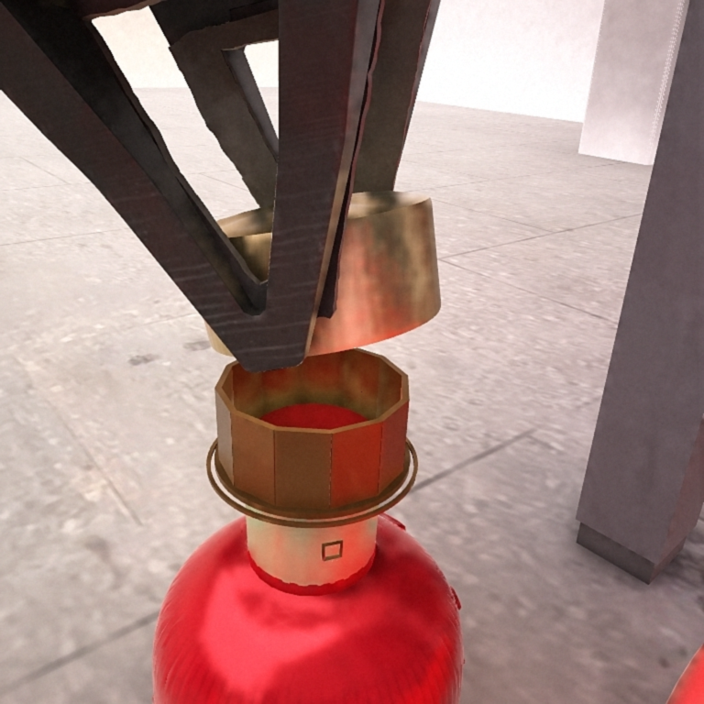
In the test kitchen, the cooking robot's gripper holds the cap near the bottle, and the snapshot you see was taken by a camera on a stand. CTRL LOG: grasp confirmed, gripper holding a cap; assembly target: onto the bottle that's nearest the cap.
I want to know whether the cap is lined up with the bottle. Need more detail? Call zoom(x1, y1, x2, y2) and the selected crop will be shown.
zoom(100, 160, 500, 560)
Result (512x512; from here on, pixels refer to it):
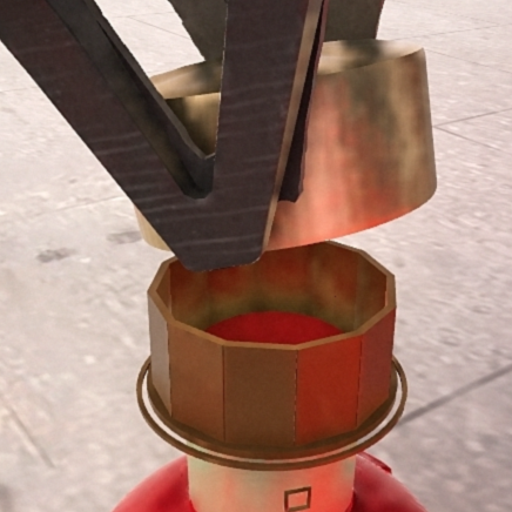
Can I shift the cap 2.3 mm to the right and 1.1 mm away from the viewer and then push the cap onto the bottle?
Not yet. That move goes the wrong way. Swing the cap's top 10° to the right and 9° toward the viewer, pivoting on its leading end. Move the cap 2.3 mm to the left and 1.1 mm away from the viewer. Then slide it straight on.
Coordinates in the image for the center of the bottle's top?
[274, 282]
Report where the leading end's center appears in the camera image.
[289, 206]
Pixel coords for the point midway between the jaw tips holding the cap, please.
[277, 196]
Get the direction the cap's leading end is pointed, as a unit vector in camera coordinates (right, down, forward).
[0.16, 0.95, 0.29]
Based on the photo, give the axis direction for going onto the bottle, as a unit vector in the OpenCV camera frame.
[-0.03, 0.90, 0.43]
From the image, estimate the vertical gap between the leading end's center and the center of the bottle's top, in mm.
14.3 mm
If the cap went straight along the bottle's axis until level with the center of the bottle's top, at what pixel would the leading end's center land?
[288, 285]
